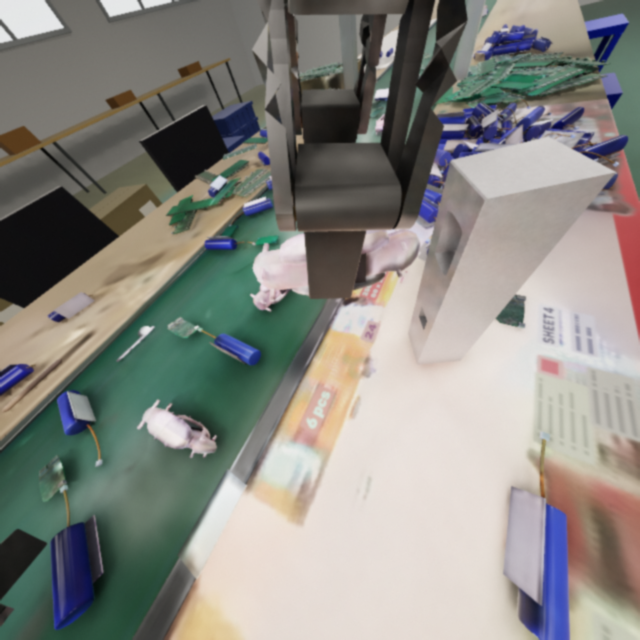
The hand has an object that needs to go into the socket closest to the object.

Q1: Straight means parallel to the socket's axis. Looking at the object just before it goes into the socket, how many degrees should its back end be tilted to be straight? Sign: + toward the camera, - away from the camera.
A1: -2°

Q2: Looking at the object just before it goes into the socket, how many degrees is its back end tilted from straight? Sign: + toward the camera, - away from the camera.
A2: +2°
